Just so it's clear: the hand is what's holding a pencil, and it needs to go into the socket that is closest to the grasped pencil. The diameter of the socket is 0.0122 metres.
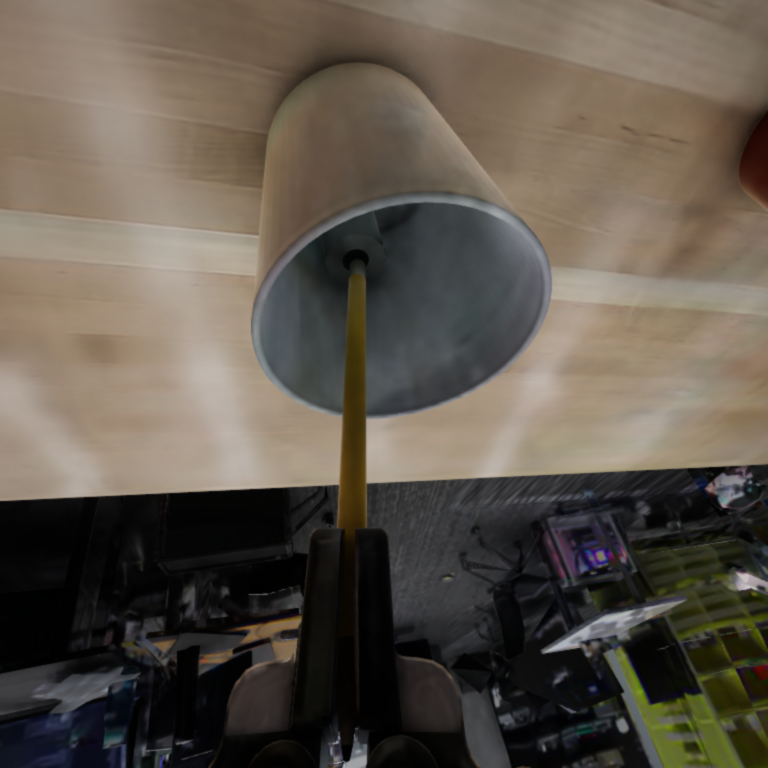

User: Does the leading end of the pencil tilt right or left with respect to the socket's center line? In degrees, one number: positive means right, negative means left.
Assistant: 7
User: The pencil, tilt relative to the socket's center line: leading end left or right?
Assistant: Right
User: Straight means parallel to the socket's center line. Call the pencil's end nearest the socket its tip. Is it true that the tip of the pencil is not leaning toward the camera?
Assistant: Yes
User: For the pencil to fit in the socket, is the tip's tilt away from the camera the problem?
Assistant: Yes
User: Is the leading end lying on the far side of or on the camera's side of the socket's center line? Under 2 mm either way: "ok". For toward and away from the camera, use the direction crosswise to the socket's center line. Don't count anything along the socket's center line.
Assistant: ok
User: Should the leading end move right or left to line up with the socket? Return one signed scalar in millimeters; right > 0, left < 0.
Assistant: 0
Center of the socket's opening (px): [355, 260]
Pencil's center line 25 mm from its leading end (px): [356, 293]
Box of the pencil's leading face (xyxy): [350, 258, 364, 270]
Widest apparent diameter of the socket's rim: 27 px
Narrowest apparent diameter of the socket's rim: 22 px
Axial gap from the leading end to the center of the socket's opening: 4 mm
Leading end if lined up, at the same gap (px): [356, 265]
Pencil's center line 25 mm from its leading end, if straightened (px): [366, 301]
